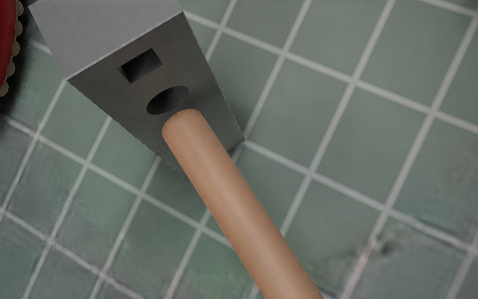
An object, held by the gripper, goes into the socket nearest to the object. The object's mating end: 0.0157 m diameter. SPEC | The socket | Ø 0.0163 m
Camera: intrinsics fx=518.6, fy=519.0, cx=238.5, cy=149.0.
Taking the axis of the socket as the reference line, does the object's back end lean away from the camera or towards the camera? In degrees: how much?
1° away
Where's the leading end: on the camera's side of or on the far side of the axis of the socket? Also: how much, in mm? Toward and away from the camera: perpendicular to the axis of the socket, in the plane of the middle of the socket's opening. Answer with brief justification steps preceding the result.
Leading end at (177, 118), socket at (168, 100)
Gap along the axis ≈ 5.9 mm
Pushed straight in, it lands at (170, 105)
Its miss has a component of 5.0 px away from the camera
Scale that way ≈ 1.23 px/mm
Offset = 5.0 / 1.23 = 4.1 mm
Answer: 4.1 mm to the far side
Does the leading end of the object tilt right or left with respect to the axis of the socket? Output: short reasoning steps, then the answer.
Leading end at (177, 118)
50 mm back along its center line: (256, 239)
If it were straight, that would be at (248, 243)
The difference has a component of 8.8 px right
At about 3.1 px/mm, that's 8.8 / 3.1 = 2.8 mm
Its back end leans asin(2.8 / 50) = 3° that way, so its leading end points left
Answer: left
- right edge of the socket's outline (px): (188, 89)
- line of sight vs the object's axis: 68°
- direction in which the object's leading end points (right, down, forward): [-0.54, -0.80, 0.27]
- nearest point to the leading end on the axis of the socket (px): (175, 114)
